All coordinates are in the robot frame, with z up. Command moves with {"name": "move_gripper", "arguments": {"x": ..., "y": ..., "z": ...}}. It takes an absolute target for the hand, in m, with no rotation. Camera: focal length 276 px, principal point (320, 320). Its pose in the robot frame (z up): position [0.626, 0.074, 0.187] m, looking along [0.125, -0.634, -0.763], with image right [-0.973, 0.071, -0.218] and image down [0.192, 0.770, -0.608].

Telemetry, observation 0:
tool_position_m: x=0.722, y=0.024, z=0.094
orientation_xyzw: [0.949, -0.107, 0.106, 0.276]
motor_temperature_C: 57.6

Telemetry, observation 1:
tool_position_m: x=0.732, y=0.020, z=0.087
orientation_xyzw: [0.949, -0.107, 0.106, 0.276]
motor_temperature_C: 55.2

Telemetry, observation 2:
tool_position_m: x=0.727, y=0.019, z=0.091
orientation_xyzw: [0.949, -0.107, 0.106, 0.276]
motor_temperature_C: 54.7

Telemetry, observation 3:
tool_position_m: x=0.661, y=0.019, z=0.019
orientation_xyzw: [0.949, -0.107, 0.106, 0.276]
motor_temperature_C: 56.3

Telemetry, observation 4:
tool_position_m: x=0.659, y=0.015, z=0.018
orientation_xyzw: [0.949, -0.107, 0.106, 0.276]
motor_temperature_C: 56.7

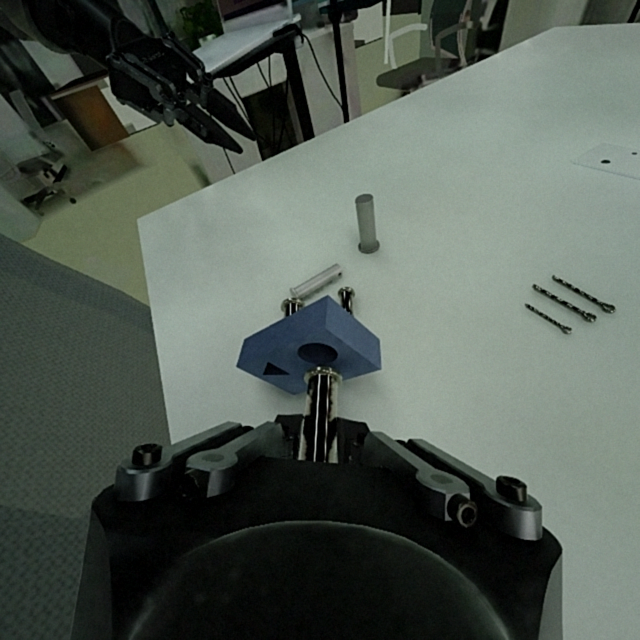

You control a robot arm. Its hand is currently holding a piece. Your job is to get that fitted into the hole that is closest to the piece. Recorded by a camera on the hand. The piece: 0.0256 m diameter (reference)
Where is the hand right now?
x=0.659, y=0.015, z=0.018
